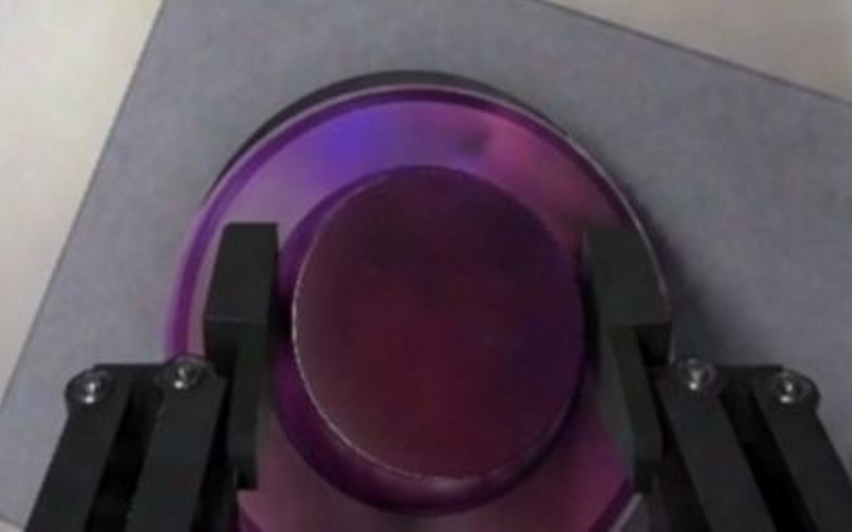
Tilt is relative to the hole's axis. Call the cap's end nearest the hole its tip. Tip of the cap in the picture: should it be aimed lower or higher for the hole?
higher
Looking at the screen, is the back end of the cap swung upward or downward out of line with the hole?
upward
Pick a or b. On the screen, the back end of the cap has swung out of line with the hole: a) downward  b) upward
b
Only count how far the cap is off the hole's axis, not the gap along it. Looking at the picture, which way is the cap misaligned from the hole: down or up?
Down
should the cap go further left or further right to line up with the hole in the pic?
further left
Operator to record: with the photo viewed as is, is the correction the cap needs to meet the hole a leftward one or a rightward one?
Leftward
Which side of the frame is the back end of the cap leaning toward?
Right
